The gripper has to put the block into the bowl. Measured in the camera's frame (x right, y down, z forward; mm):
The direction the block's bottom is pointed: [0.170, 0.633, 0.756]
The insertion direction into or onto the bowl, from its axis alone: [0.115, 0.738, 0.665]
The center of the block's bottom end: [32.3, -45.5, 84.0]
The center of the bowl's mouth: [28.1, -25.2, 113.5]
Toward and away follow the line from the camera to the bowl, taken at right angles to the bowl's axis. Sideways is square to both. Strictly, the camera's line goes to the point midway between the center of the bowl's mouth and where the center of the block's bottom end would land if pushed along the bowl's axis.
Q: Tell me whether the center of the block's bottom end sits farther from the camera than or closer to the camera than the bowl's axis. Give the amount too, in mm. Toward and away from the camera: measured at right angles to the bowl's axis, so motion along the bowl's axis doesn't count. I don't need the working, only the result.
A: closer, 6 mm

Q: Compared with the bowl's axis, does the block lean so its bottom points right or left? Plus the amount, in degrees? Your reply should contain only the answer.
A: right, 1°

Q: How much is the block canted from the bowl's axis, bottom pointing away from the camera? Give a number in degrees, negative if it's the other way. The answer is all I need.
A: 8

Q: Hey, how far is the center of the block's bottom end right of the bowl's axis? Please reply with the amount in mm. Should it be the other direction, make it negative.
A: 10
